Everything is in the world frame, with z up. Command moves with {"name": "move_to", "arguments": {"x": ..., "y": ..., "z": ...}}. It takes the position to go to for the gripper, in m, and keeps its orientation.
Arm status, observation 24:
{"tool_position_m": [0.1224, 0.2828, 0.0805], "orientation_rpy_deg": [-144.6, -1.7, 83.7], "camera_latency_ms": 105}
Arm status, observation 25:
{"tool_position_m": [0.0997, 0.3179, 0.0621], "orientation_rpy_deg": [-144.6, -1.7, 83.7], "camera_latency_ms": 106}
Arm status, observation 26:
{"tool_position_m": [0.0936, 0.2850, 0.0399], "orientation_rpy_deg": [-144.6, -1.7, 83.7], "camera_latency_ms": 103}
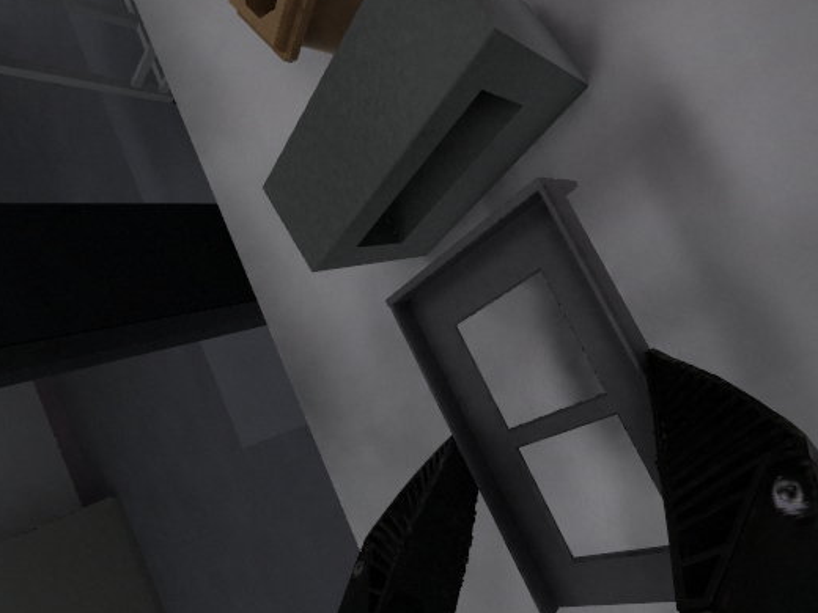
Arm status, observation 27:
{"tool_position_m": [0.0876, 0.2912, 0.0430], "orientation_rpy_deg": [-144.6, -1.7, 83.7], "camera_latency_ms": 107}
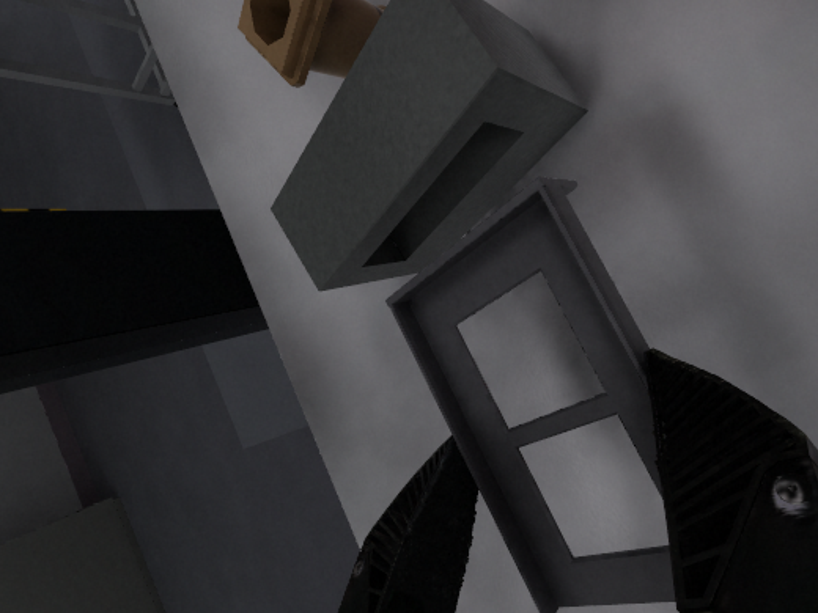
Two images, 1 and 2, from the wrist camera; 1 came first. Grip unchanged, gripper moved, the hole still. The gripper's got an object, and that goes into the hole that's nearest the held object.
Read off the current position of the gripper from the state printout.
[0.0876, 0.2912, 0.0430]
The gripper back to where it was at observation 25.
{"name": "move_to", "arguments": {"x": 0.0997, "y": 0.3179, "z": 0.0621}}
